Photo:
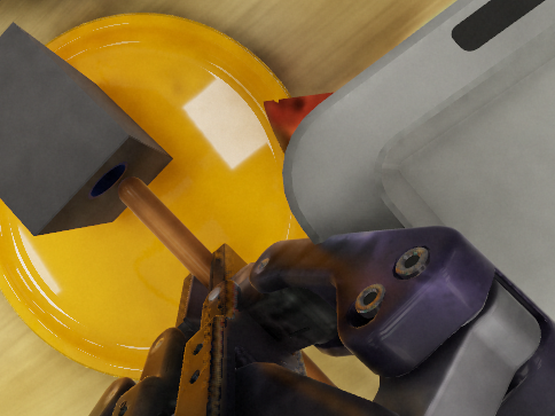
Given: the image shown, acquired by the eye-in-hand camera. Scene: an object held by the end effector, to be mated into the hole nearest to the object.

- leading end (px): [122, 180]
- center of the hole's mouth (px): [108, 180]
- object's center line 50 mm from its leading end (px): [219, 281]
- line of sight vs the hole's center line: 77°
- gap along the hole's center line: 2.4 mm
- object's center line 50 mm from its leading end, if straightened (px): [222, 282]
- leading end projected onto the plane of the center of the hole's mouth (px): [117, 176]
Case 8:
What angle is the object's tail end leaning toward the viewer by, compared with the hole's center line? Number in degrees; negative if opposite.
-8
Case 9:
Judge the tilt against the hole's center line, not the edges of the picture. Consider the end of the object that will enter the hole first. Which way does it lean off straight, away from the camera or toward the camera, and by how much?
Toward the camera, 8°
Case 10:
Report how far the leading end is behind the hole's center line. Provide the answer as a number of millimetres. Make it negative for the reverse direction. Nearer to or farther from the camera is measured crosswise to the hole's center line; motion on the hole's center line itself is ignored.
5.0
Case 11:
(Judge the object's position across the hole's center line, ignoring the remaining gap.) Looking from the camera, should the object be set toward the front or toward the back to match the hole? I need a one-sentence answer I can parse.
It should be set toward the front.
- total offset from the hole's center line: 6.1 mm
